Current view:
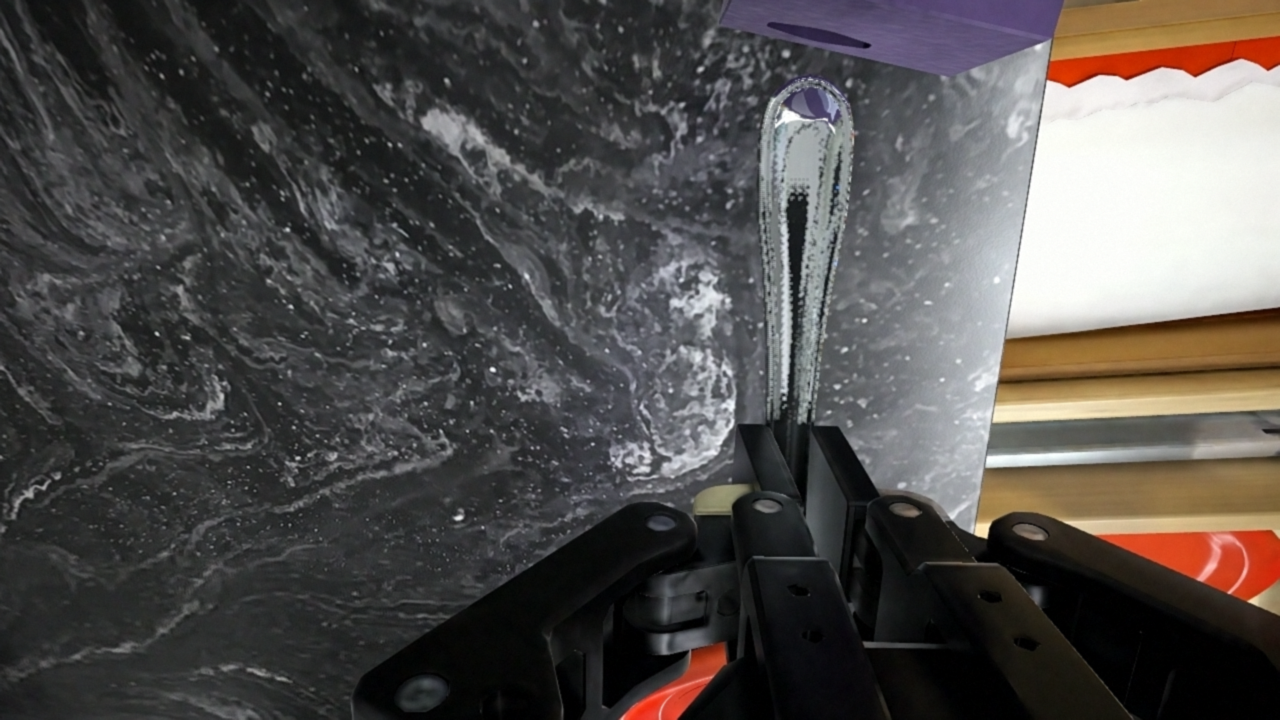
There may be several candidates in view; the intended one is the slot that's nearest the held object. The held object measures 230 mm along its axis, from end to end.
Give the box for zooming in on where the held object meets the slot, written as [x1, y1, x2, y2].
[470, 0, 1030, 560]
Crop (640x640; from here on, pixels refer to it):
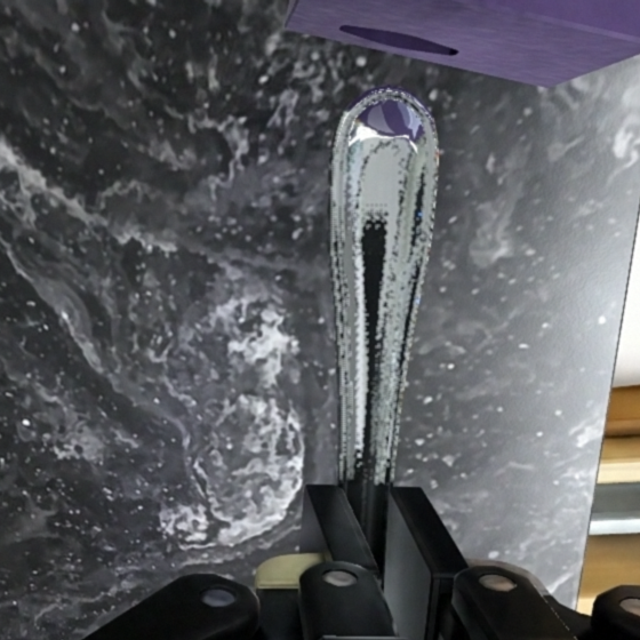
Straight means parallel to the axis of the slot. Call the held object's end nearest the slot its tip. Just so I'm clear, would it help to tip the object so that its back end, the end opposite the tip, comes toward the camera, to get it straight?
No
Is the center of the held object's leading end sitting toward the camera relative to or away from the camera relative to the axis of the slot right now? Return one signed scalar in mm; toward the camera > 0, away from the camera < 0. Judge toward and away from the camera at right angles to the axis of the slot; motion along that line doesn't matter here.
1.6
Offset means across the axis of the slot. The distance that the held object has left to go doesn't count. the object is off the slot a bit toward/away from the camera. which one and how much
toward, 1.6 mm
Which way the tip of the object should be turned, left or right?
It should be turned to the right.
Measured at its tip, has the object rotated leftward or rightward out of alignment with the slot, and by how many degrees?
Leftward, 11.2°
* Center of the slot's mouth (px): (398, 40)
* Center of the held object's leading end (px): (387, 86)
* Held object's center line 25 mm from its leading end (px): (380, 225)
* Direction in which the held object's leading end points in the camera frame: [0.02, -0.99, -0.13]
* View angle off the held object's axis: 76.4°
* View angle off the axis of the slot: 77.1°
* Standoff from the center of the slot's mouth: 8.4 mm
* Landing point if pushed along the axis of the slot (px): (399, 38)
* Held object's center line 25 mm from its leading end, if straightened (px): (354, 222)
